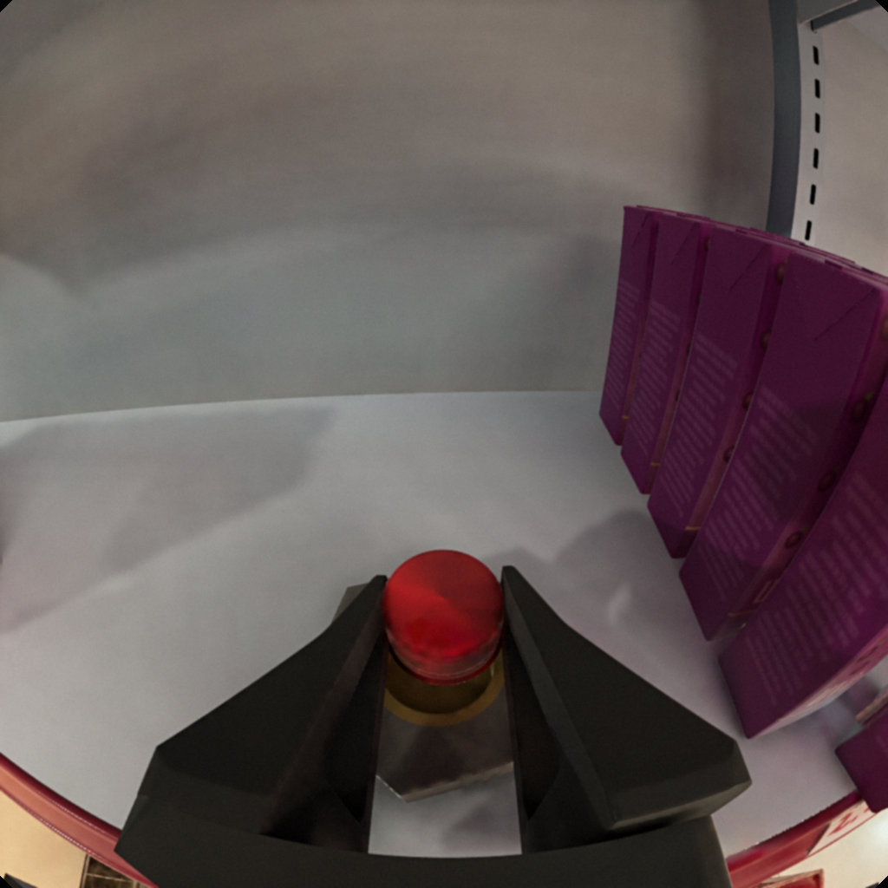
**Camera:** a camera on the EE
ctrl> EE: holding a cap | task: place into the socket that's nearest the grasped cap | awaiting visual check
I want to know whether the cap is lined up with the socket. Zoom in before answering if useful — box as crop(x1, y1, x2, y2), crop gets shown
crop(330, 550, 560, 780)
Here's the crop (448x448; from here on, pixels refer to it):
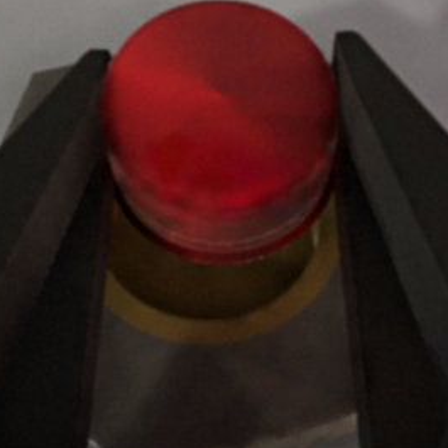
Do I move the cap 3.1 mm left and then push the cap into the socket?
No. Swing the cap's rear end 8.8 degrees to the far side, pivoting on its leading end. Then make that move, and push it straight in.
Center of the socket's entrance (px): [207, 218]
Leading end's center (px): [222, 157]
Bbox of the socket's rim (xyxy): [96, 127, 319, 319]
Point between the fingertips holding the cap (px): [221, 73]
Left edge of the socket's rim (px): [96, 223]
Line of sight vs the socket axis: 26.3 degrees
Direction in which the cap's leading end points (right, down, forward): [0.02, 0.73, 0.69]
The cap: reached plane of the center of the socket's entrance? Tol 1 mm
No
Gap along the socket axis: 20.0 mm
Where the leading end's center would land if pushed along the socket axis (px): [226, 217]
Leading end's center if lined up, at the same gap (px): [201, 158]
